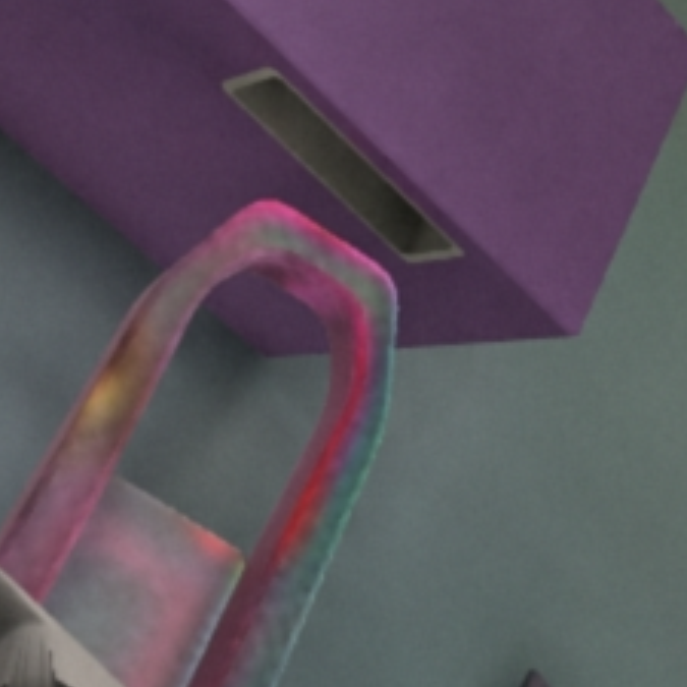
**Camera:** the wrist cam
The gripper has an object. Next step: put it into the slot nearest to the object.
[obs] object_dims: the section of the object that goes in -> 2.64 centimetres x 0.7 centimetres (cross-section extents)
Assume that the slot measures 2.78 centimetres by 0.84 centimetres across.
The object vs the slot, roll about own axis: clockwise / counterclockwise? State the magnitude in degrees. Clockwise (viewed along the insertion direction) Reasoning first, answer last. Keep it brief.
Across its leading end, its midline runs from [251, 198] to [388, 288]
Matched to the slot, that would run from [263, 192] to [375, 292]
So it's rolled about 16° counterclockwise
Answer: counterclockwise, 16°
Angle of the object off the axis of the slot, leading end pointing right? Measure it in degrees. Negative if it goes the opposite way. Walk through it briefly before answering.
Leading end at [320, 243]
30 mm back along its center line: [186, 508]
If it were straight, that would be at [177, 505]
The difference has a component of 9.4 px right
At about 11.17 px/mm, that's 9.4 / 11.17 = 0.8 mm
Its back end leans asin(0.8 / 30) = 2° that way, so its leading end points left
Answer: -2
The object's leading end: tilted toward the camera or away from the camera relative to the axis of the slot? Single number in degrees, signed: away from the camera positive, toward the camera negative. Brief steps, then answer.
If it were straight, the object would be seen about 64° from end-on
It's seen about 63° from end-on
Its back end leans 64 - 63 = 1° toward the camera, so its leading end points away from the camera
Answer: 1
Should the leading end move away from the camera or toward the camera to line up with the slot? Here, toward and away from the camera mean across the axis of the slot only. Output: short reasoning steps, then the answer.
Leading end at [320, 243], slot at [343, 170]
Gap along the axis ≈ 10.4 mm
Pushed straight in, it lands at [364, 163]
Its miss has a component of 16.4 px toward the camera
Scale that way ≈ 4.82 px/mm
Offset = 16.4 / 4.82 = 3.4 mm
Answer: away
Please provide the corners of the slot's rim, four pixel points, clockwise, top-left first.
[228, 91], [277, 75], [456, 248], [403, 255]
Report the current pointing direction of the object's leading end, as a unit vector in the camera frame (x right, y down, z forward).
[0.45, -0.78, 0.44]
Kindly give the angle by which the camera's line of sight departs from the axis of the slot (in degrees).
61°
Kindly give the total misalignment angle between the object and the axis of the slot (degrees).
2°
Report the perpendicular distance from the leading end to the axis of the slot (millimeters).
3.7 mm
